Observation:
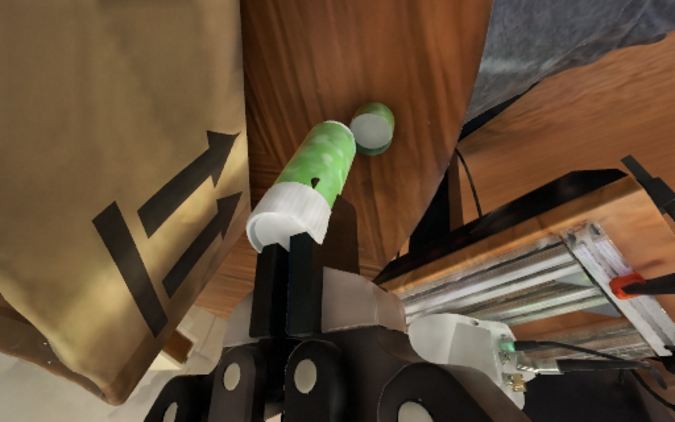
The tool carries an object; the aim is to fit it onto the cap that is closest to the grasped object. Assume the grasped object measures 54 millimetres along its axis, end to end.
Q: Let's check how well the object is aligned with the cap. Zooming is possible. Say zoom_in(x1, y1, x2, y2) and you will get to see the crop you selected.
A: zoom_in(210, 70, 480, 340)
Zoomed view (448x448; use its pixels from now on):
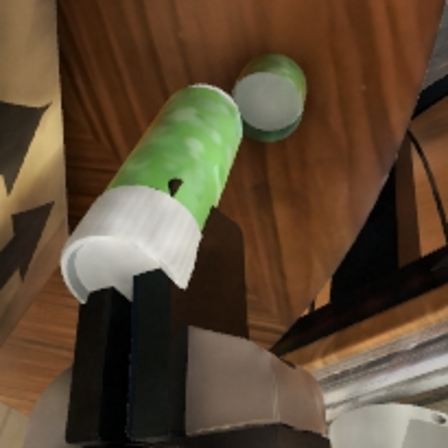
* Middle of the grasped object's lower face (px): (206, 117)
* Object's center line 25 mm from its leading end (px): (176, 176)
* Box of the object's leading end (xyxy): [171, 82, 241, 149]
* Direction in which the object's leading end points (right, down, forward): [0.22, -0.62, 0.75]
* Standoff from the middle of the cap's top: 18.3 mm
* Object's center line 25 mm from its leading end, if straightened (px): (174, 176)
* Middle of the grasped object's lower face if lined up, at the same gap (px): (255, 134)
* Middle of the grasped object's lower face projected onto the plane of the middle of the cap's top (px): (223, 85)
